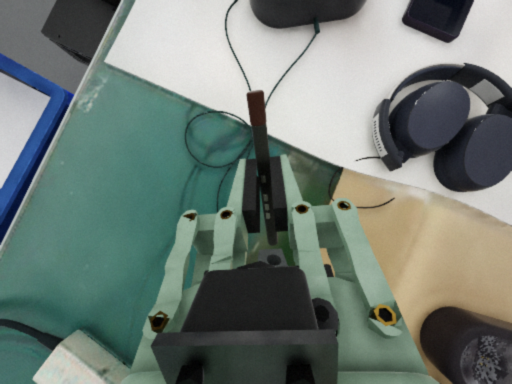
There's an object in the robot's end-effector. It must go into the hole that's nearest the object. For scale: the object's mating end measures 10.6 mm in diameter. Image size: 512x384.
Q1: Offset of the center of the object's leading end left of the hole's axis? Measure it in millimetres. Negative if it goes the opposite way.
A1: 3.4
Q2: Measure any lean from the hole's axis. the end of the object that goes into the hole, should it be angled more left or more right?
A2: left
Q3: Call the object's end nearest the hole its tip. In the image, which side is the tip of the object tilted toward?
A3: Right
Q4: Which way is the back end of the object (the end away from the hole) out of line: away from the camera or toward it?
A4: Toward it
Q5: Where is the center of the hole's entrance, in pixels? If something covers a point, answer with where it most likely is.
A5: x=273, y=259
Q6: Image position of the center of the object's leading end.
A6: x=273, y=242
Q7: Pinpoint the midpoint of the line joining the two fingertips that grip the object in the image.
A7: x=264, y=171
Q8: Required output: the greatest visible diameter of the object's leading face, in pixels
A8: 11 px
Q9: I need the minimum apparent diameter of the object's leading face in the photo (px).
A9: 8 px
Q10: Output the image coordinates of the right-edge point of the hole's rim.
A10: x=281, y=261
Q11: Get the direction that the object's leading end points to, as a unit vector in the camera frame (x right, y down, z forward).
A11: [0.13, 0.83, 0.55]
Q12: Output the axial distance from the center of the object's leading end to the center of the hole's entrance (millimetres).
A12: 23.3 mm
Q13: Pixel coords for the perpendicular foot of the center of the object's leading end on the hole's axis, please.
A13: x=276, y=242
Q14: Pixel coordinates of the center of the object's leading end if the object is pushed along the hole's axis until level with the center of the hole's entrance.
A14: x=270, y=259
